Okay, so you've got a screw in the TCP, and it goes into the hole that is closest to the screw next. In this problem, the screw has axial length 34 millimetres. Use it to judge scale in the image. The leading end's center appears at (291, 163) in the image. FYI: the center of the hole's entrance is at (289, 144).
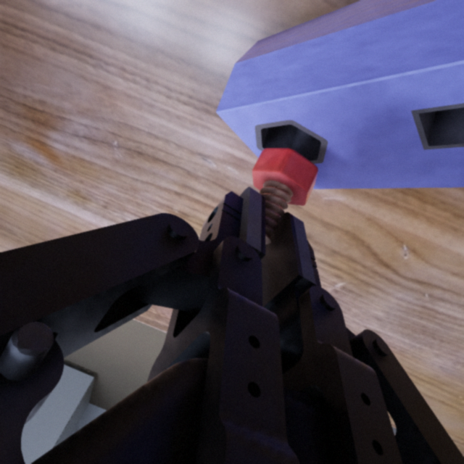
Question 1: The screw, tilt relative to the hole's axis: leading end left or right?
right
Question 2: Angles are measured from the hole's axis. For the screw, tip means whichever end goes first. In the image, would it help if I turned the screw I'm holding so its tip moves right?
No
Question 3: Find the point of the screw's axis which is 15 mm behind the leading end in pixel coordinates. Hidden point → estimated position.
(275, 195)
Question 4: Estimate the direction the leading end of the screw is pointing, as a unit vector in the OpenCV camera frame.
[0.44, -0.86, 0.26]
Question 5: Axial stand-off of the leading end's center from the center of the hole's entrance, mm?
7.7 mm
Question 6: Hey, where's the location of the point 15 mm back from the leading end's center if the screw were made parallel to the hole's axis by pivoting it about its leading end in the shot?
(280, 197)
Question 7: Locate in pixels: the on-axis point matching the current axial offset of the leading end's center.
(284, 161)
